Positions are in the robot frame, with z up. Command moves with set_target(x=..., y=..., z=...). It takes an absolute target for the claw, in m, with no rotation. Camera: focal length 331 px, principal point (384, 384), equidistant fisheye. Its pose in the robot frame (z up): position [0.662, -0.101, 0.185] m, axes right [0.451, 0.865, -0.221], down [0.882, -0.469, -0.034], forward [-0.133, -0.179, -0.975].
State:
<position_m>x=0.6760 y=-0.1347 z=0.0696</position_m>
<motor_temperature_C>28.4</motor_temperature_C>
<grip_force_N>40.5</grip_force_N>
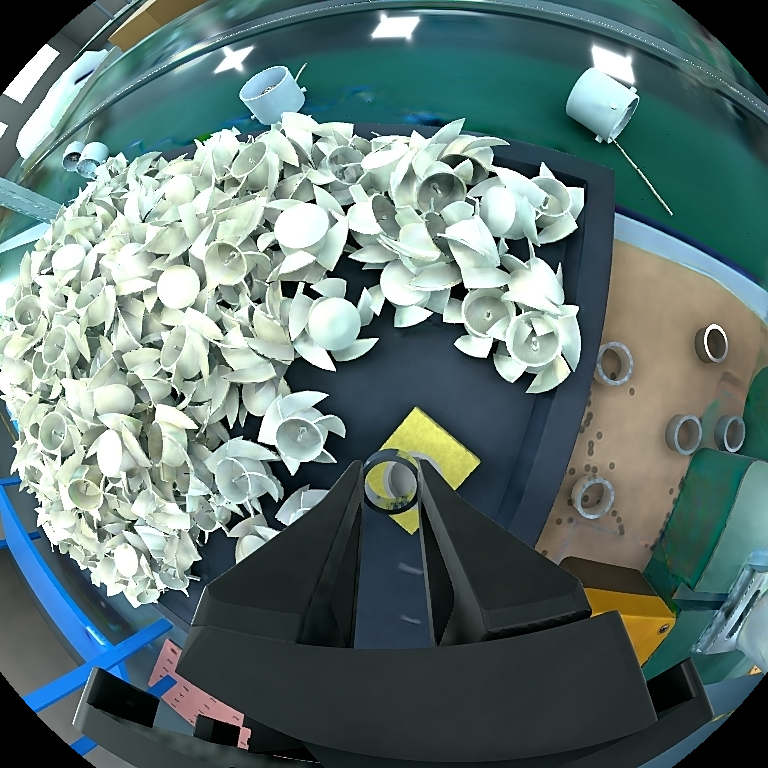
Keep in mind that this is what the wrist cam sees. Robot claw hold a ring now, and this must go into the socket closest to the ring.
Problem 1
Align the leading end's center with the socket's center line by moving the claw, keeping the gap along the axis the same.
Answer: set_target(x=0.6871, y=-0.1357, z=0.0696)
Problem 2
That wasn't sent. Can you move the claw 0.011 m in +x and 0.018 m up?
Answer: set_target(x=0.6870, y=-0.1347, z=0.0876)
